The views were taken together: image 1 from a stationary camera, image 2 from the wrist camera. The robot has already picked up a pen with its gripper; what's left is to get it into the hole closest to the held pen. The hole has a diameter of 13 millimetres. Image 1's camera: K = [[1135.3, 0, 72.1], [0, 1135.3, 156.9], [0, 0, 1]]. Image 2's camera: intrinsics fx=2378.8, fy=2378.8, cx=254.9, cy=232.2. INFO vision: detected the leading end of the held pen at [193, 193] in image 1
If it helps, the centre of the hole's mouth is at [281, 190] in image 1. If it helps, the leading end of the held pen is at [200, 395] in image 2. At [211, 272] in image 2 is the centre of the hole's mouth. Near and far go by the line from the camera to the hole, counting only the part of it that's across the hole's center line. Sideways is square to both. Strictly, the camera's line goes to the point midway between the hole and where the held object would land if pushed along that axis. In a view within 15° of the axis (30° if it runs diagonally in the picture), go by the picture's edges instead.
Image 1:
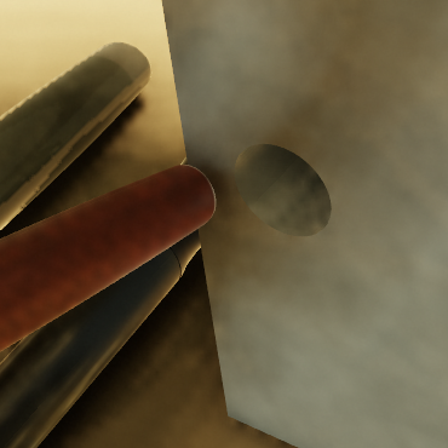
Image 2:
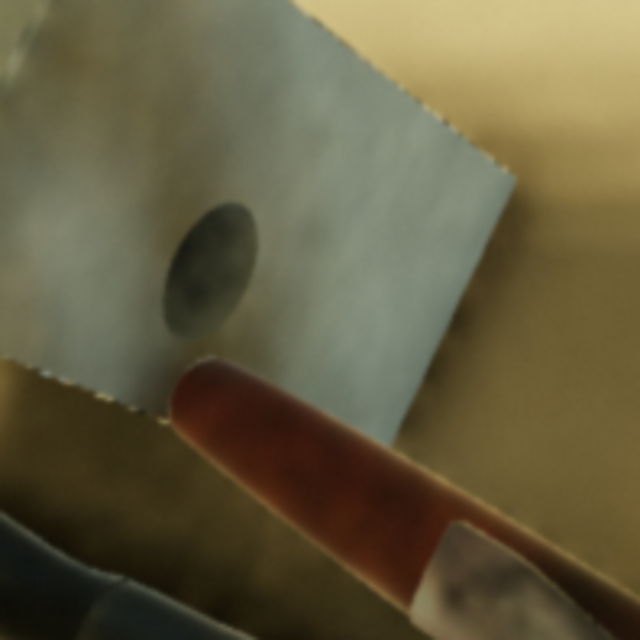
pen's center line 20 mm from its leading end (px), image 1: [75, 254]
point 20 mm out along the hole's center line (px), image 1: [184, 293]
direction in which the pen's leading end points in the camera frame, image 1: [0.71, -0.32, 0.63]
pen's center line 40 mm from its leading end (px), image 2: [524, 610]
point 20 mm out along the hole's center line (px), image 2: [397, 358]
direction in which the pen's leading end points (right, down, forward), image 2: [-0.62, -0.35, 0.70]
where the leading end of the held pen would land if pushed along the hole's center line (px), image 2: [166, 378]
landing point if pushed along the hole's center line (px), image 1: [211, 175]

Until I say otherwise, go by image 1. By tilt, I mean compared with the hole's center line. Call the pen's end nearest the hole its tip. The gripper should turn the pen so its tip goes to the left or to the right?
So the tip goes to the left.

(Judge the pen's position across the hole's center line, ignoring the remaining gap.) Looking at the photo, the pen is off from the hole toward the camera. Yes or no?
No

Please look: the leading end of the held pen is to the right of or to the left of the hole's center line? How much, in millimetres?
left, 7.2 mm

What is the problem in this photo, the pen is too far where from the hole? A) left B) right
A

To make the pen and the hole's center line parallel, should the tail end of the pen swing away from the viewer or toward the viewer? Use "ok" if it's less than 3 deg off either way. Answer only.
away

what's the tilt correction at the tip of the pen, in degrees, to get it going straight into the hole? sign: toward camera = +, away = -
+7°
